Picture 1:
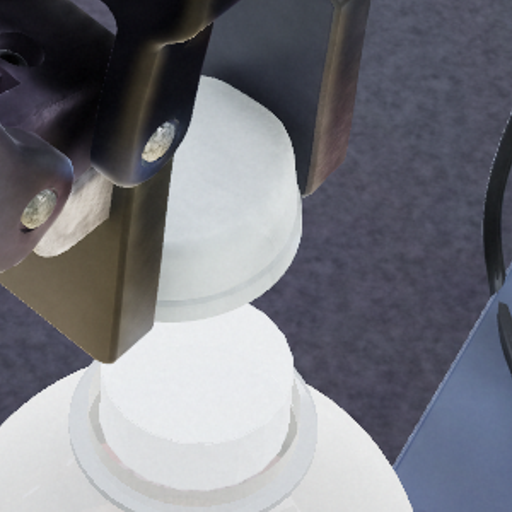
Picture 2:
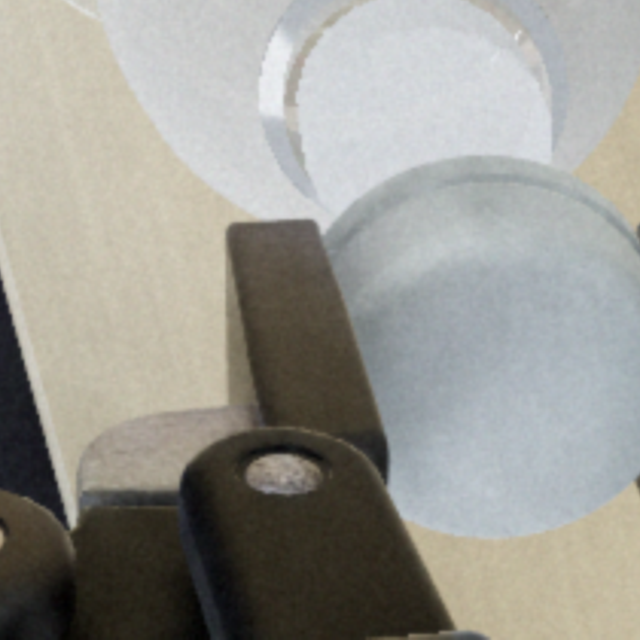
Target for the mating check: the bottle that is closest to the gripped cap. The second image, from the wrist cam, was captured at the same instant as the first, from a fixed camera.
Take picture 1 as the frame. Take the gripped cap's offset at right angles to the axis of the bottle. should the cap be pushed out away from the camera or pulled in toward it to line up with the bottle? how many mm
pulled in toward the camera, 2 mm
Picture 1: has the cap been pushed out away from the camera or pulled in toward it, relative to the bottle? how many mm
pushed out away from the camera, 2 mm
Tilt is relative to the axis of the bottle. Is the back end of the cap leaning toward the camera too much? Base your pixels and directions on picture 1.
No
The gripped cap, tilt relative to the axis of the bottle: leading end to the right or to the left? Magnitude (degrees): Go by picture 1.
5.0 degrees right
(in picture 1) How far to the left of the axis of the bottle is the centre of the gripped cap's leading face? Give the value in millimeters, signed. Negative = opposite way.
+3
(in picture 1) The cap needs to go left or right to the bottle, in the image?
Right
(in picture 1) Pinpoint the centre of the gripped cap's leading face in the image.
(175, 227)
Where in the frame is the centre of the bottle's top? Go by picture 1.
(197, 365)
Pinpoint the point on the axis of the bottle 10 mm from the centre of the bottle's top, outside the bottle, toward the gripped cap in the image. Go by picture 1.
(200, 311)
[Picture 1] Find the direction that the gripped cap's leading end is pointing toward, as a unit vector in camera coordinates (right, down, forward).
[0.07, 0.70, 0.71]
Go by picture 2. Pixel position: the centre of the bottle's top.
(427, 143)
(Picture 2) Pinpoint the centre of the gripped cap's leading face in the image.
(474, 308)
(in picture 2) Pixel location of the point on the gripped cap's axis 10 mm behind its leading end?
(497, 386)
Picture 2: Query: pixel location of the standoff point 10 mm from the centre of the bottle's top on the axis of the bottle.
(443, 194)
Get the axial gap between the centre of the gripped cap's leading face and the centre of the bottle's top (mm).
23
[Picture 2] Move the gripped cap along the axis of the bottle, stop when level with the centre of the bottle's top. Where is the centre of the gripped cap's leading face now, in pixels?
(436, 182)
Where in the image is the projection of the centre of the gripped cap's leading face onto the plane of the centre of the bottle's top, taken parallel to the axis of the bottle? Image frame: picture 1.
(167, 351)
